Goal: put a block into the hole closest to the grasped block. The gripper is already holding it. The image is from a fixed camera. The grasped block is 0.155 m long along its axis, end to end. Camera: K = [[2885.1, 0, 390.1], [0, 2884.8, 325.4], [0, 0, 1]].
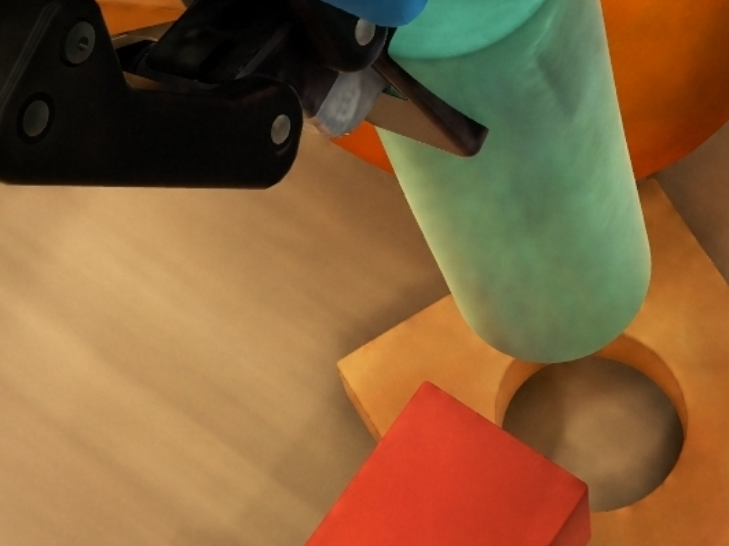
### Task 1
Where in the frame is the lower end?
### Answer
(550,268)

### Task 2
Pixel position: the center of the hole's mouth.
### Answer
(589,418)

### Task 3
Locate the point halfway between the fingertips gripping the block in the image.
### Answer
(484,33)

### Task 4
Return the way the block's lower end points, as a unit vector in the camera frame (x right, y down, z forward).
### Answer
[0.15, 0.28, 0.95]

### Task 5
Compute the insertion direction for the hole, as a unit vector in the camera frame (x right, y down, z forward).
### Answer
[0.08, 0.30, 0.95]

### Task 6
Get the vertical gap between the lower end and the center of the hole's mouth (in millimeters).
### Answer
48.4 mm

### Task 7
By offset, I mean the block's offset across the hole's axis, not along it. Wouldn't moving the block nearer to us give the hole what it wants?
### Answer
Yes

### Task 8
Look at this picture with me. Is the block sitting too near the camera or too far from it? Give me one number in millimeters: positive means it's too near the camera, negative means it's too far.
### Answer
-15.6 mm

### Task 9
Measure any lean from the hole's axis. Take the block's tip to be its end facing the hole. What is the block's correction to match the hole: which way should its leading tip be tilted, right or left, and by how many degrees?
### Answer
Left, 4 degrees

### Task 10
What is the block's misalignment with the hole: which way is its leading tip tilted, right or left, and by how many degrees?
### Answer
Right, 4 degrees

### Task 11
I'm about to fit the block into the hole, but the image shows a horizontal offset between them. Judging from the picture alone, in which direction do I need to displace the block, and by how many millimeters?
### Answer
Right, 4.9 mm.

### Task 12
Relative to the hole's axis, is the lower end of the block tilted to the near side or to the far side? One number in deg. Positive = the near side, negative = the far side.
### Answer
-1
